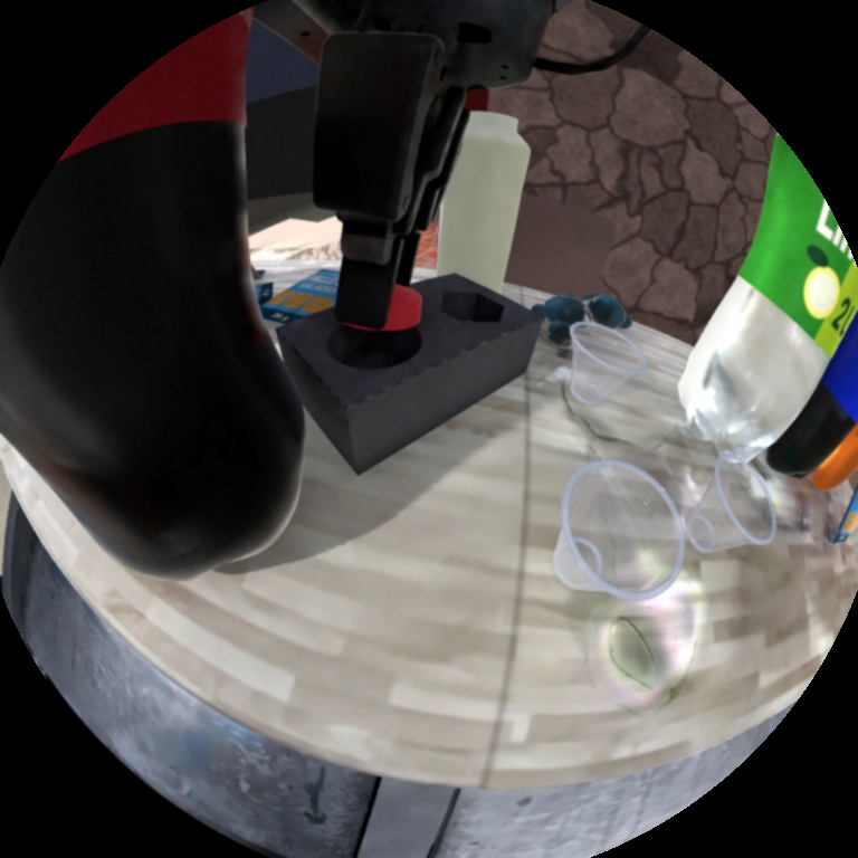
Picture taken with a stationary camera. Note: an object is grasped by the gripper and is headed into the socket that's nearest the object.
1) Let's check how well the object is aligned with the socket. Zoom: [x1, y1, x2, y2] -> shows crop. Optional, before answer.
[260, 230, 440, 410]
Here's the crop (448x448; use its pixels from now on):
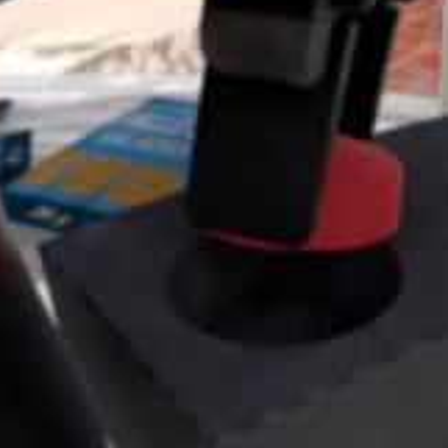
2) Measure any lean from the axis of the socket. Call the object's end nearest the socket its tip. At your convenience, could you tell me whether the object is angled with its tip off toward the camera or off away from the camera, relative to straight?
Toward
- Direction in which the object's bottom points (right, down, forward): [-0.12, 0.77, 0.62]
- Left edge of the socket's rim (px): [165, 279]
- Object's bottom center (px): [297, 214]
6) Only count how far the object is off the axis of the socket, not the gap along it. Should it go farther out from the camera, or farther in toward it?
Farther in toward the camera, 15.0 mm.
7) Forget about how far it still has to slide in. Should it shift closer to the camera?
Yes
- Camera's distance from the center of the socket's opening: 14.4 cm
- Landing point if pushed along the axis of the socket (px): [297, 231]
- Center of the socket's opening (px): [283, 272]
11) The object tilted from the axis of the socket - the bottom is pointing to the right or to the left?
Left
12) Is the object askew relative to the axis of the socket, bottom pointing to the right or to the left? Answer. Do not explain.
Left
